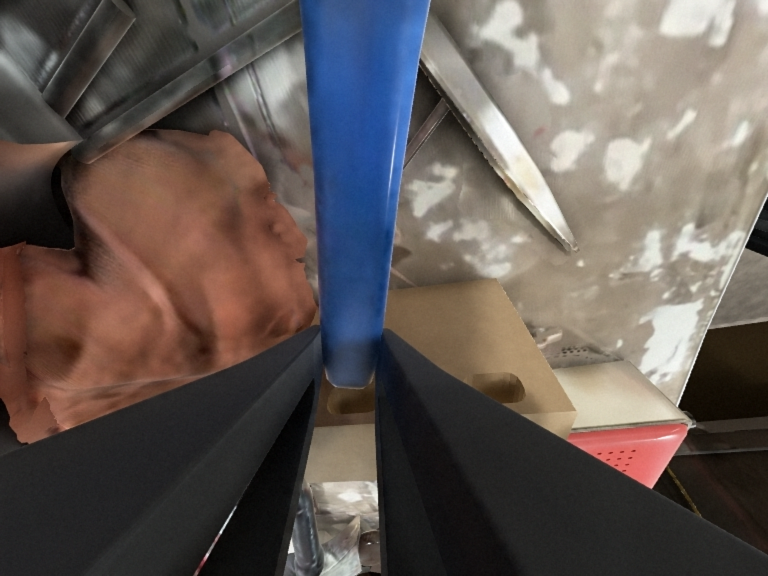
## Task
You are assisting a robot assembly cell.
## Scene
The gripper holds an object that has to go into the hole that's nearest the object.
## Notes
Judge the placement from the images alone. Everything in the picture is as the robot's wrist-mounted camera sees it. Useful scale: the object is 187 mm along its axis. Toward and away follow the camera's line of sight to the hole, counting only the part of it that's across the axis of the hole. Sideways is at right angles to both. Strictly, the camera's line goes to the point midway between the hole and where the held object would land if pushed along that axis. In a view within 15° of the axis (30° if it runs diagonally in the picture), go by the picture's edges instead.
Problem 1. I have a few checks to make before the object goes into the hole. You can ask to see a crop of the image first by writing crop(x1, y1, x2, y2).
crop(210, 200, 480, 470)
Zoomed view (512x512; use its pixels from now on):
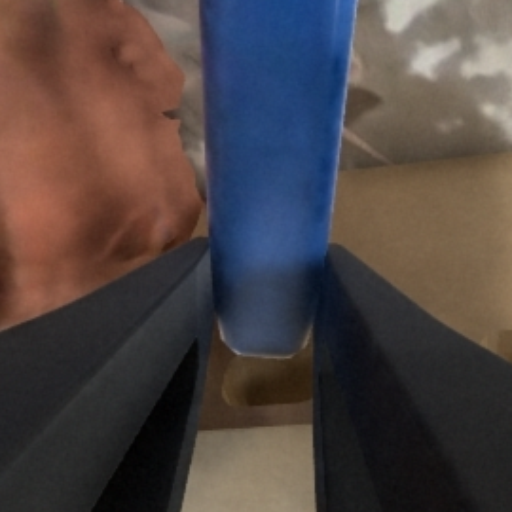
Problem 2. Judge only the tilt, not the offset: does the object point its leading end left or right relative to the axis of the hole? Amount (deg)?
11 degrees left
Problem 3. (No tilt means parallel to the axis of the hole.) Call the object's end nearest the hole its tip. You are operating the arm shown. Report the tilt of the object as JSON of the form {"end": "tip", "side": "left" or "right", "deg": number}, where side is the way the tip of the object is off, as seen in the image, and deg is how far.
{"end": "tip", "side": "left", "deg": 11}
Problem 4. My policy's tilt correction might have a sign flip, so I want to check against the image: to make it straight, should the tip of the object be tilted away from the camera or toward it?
The tip should be tilted toward the camera.
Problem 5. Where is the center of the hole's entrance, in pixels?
(272, 375)
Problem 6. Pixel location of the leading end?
(265, 344)
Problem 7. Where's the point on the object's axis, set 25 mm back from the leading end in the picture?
(269, 248)
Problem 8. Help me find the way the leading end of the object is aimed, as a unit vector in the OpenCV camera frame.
[-0.11, 0.75, 0.65]
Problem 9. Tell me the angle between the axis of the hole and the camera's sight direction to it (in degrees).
37
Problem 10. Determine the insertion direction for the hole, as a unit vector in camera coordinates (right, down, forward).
[0.16, 0.82, 0.55]
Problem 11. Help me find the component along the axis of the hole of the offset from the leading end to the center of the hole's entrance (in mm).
8.7
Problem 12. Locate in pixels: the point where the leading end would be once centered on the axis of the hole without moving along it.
(261, 344)
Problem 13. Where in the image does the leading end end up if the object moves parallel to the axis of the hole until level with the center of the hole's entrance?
(276, 375)
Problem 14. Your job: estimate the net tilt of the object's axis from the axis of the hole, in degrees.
17
